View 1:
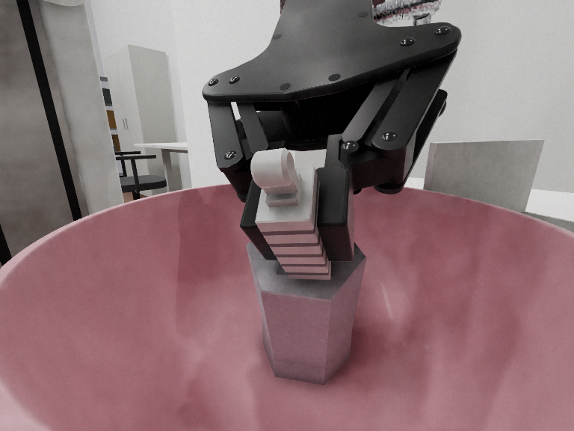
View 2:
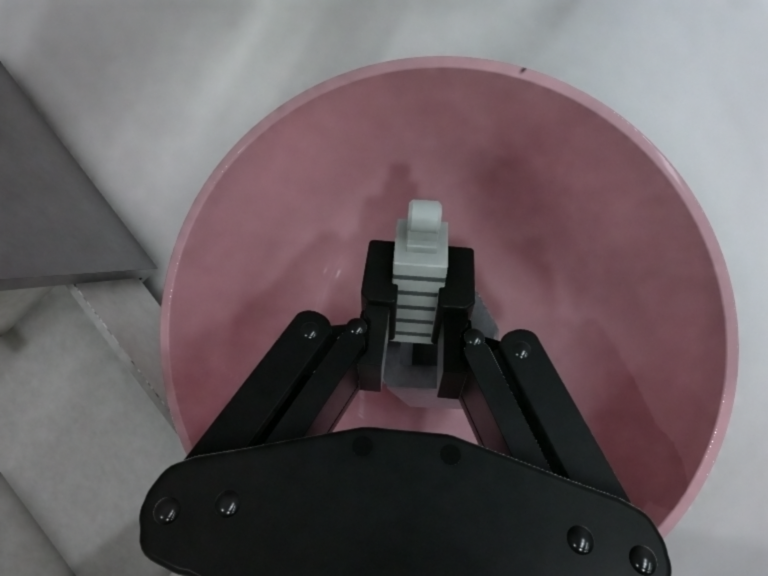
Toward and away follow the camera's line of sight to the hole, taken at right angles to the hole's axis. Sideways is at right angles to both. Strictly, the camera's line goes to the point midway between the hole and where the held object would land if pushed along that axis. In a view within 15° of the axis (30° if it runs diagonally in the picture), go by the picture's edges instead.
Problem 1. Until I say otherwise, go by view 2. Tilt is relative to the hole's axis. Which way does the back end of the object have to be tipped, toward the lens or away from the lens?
Toward the lens
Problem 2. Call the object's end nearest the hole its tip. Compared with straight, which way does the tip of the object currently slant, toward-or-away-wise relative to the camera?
Toward the camera
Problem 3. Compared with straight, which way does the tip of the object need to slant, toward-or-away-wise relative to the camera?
Away from the camera
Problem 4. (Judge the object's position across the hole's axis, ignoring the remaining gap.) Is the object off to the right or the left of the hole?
It's off to the left.
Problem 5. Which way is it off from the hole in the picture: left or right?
Left
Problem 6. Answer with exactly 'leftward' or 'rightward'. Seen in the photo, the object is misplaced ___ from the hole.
leftward
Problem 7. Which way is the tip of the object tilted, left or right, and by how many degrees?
Left, 17.3 degrees
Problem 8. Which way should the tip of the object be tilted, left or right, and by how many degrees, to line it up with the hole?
Right, 17.3 degrees
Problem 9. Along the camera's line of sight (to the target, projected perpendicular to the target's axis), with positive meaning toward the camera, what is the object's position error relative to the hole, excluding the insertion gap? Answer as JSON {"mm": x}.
{"mm": -3.9}
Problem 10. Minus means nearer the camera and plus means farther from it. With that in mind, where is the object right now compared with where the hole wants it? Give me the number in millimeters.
+3.9 mm
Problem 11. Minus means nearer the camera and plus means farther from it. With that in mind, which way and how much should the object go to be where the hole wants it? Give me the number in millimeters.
-3.9 mm
